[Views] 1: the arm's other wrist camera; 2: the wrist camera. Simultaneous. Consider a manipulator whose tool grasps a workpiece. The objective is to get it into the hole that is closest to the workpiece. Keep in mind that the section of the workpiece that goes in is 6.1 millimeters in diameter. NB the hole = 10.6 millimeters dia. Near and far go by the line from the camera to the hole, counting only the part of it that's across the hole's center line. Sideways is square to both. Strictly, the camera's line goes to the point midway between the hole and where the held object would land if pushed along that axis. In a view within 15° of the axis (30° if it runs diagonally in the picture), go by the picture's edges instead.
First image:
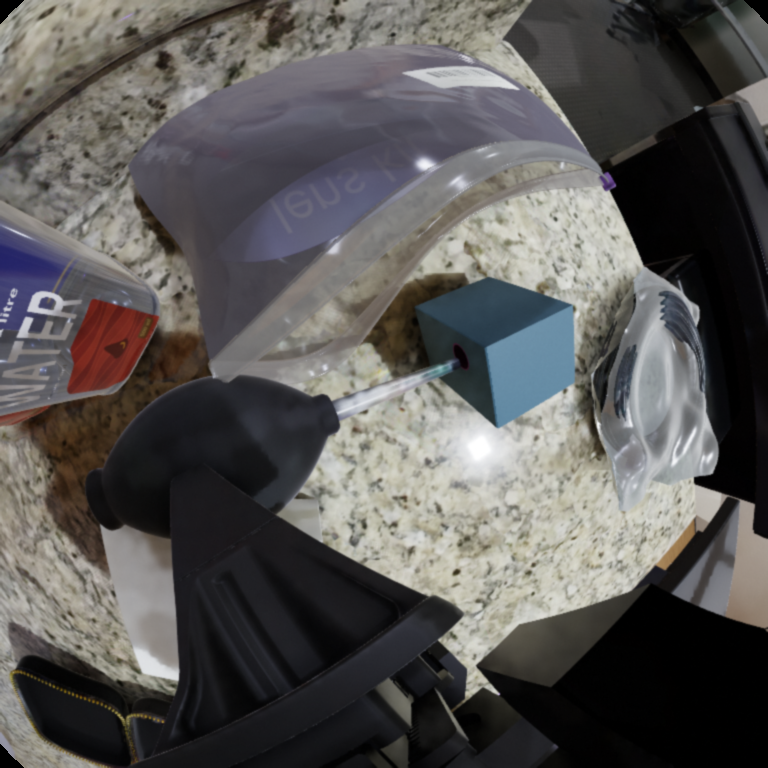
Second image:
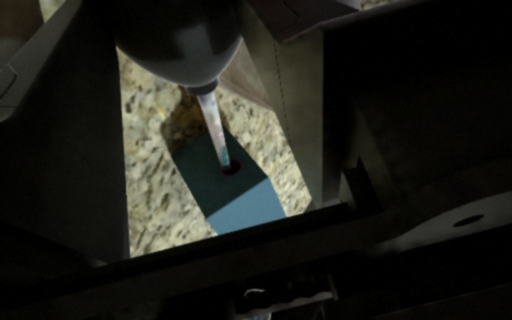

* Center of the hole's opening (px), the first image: (460, 356)
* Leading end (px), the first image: (459, 362)
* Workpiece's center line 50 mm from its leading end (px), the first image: (345, 407)
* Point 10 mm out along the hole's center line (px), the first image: (439, 367)
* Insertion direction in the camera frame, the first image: [0.89, -0.42, 0.16]
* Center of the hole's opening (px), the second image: (231, 167)
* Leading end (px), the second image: (226, 168)
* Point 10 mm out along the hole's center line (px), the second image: (224, 155)
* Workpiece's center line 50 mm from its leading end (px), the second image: (204, 95)
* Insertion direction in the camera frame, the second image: [0.30, 0.64, 0.71]
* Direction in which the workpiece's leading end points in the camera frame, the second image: [0.12, 0.64, 0.75]
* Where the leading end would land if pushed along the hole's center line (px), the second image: (227, 169)
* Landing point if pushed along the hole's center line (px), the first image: (461, 361)
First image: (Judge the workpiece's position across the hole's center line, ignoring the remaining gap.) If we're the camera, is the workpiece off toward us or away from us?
away from us
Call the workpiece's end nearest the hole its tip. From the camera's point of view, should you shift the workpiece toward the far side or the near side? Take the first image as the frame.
The near side
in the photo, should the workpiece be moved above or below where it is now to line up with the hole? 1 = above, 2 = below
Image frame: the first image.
1
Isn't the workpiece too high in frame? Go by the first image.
No
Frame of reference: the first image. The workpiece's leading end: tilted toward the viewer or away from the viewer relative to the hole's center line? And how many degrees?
Away, 10°
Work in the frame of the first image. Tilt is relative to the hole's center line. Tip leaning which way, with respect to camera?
Away from the camera.
